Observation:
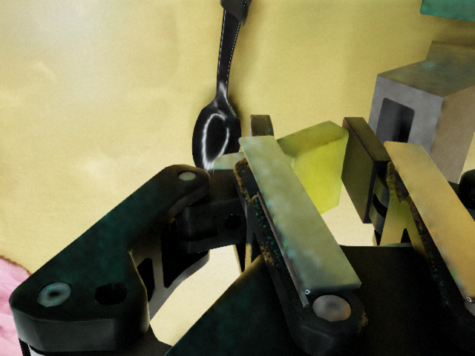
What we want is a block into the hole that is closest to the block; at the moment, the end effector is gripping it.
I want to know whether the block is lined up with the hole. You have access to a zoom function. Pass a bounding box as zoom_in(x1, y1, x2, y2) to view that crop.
zoom_in(270, 60, 460, 250)
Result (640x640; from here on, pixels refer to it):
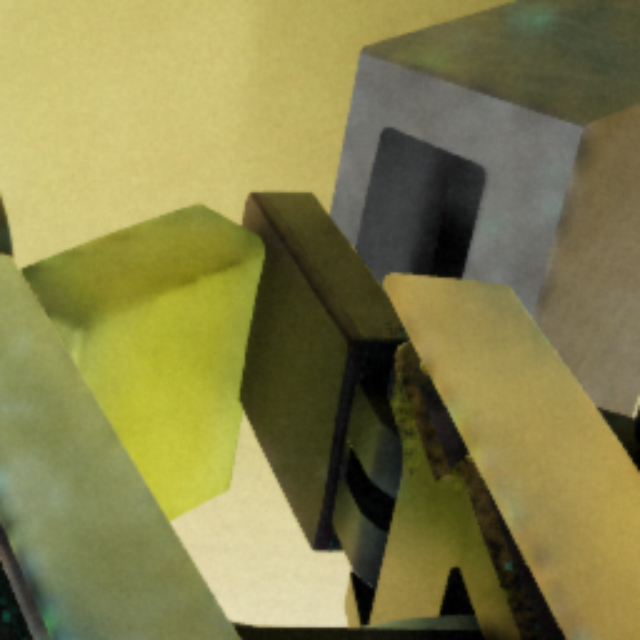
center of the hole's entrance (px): (402, 285)
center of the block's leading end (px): (217, 347)
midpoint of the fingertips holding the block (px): (111, 274)
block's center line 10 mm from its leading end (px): (154, 377)
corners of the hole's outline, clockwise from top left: (380, 124), (489, 164), (423, 440), (327, 390)
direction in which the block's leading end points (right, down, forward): [0.78, -0.34, 0.52]
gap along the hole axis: 24.5 mm
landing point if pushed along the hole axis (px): (355, 287)
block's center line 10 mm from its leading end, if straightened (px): (154, 374)
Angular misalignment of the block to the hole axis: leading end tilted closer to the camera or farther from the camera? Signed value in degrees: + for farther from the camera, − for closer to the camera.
-1
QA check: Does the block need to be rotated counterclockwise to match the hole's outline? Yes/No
Yes
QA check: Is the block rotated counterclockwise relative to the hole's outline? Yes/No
No
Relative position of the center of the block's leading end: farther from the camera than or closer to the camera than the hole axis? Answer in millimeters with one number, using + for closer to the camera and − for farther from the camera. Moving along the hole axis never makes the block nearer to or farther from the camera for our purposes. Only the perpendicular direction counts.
-6.2
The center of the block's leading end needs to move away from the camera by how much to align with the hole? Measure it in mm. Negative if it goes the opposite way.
-6.2
